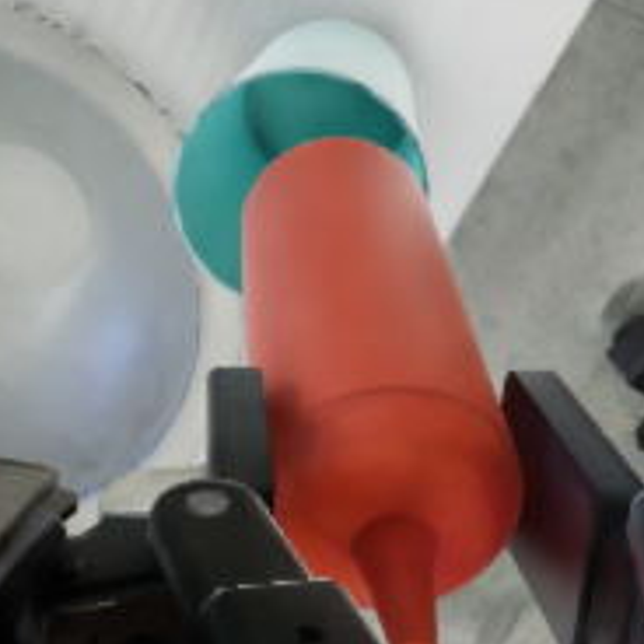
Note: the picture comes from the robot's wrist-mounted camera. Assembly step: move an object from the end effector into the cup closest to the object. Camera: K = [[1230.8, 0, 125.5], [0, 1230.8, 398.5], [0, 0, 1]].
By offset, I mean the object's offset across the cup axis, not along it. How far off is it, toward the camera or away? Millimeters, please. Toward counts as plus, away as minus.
-1.1 mm

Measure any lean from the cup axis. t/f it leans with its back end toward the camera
false

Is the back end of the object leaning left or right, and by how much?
Right, 10°

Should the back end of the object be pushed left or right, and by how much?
Left, 10°

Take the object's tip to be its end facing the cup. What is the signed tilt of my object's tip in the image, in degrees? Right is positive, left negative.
-10°

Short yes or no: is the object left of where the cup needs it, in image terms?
No
